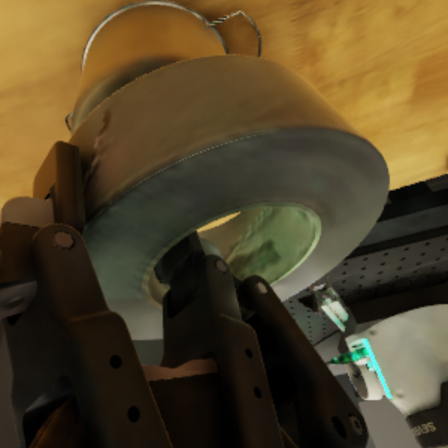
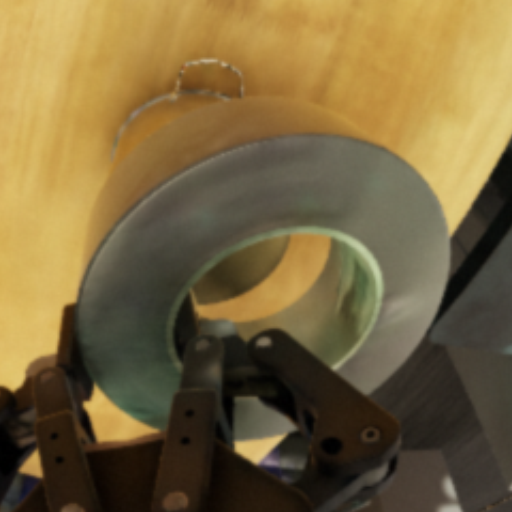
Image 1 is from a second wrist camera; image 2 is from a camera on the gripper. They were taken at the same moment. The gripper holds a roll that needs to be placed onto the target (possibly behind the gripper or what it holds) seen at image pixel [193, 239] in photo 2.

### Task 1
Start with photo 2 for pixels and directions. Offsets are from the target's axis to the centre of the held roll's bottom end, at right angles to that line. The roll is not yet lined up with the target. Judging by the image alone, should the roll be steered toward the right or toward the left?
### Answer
Toward the left
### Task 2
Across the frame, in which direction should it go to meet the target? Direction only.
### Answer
left
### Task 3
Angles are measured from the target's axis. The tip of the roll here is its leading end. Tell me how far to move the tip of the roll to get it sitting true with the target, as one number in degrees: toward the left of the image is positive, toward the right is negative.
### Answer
-8.0°
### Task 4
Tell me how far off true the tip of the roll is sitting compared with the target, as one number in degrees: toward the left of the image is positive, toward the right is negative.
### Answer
8.0°
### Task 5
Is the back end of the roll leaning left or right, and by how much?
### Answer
Right, 8.0°
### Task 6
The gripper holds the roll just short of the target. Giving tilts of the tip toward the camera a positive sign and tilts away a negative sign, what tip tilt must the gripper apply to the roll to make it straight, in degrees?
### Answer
+5.9°
